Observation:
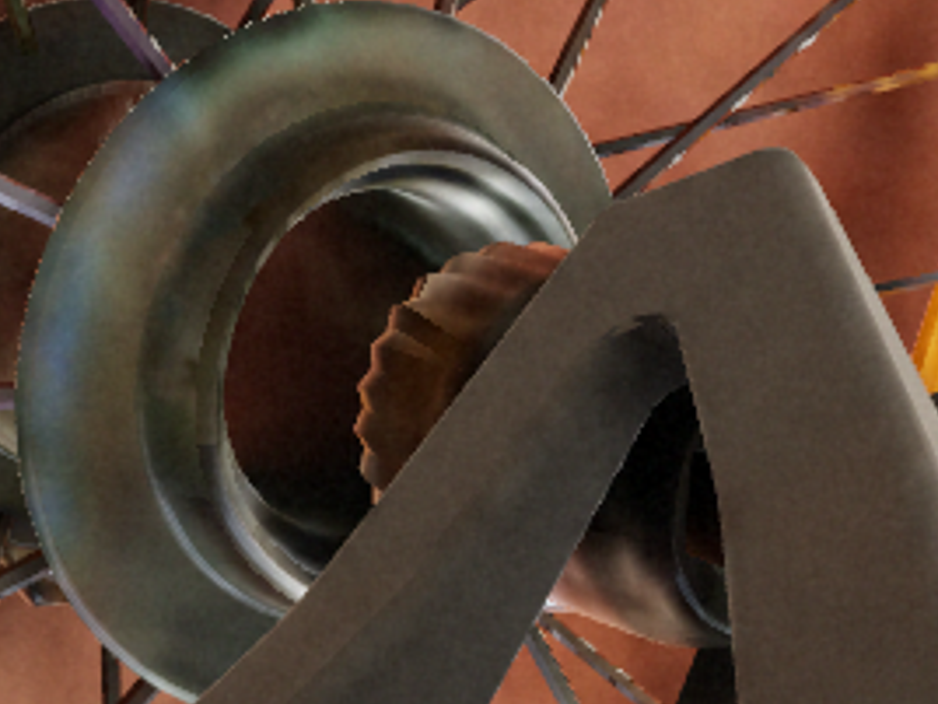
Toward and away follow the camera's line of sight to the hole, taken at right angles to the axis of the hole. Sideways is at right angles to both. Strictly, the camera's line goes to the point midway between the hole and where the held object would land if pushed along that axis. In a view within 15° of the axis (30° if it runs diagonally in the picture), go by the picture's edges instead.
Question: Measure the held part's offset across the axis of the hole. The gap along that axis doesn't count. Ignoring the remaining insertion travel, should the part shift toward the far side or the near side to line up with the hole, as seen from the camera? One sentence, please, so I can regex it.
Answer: It should shift toward the far side.
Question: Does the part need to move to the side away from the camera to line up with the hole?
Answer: Yes
